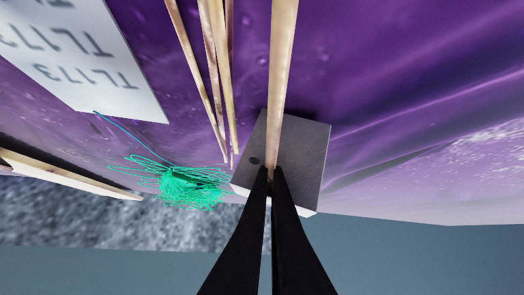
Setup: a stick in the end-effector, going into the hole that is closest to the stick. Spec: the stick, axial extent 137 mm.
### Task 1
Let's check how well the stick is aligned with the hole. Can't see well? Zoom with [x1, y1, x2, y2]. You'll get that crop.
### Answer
[220, 130, 320, 230]
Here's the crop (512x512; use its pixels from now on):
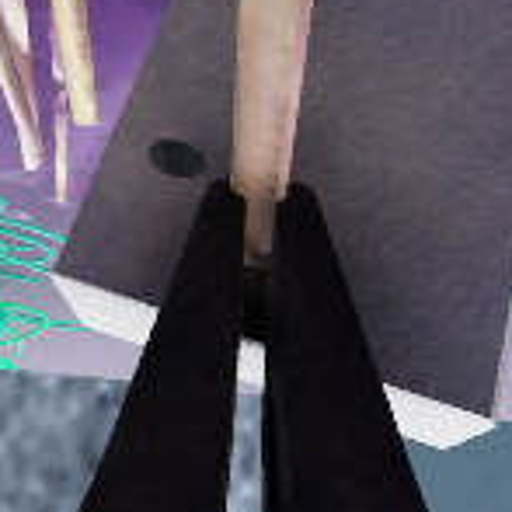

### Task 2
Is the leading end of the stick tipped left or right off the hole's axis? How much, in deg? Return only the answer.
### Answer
left, 1°

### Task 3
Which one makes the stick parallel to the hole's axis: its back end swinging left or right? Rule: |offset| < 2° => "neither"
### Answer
neither

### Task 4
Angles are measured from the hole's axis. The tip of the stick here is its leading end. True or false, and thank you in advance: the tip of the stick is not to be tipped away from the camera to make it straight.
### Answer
False

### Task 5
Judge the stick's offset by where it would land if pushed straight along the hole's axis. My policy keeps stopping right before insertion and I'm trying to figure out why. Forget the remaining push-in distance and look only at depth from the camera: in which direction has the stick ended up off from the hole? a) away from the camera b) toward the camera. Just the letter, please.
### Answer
b

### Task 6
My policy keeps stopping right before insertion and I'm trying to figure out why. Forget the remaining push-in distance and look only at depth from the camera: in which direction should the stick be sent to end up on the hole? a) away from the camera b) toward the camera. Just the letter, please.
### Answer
a
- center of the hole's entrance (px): (176, 158)
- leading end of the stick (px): (252, 253)
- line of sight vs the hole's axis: 24°
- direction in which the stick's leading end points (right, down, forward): [0.01, 0.52, 0.85]
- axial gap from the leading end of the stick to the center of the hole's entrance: 1.0 mm
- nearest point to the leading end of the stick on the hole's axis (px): (176, 155)
